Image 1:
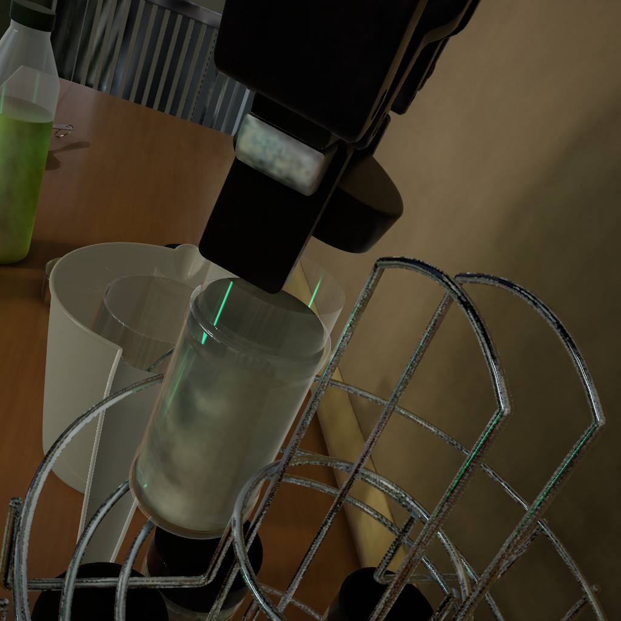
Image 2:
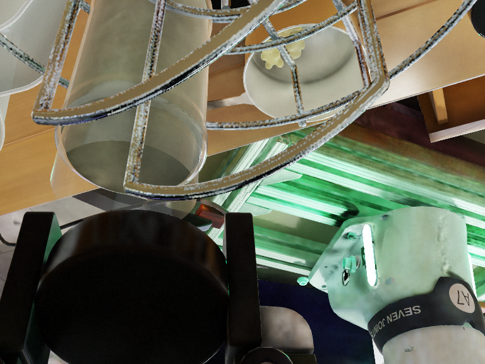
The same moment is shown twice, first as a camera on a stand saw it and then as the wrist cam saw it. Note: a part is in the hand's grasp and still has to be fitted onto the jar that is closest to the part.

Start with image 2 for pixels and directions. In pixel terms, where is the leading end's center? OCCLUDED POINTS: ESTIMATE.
x=139, y=282
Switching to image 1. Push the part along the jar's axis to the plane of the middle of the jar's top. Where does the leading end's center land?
x=254, y=318
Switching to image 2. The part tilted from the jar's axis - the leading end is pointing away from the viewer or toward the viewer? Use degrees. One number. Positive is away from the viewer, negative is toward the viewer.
17
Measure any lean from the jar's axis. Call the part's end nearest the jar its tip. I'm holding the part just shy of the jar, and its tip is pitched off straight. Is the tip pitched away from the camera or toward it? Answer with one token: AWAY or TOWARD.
AWAY
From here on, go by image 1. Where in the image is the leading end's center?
x=305, y=189
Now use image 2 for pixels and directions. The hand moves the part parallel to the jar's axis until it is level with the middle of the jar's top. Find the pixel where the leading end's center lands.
x=154, y=159
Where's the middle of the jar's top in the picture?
x=130, y=155
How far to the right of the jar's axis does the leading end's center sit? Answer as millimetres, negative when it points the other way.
6.9
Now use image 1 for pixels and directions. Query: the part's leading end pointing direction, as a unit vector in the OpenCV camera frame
[-0.61, 0.64, 0.46]
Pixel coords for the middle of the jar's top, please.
x=265, y=311
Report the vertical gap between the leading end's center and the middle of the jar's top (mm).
40.3 mm
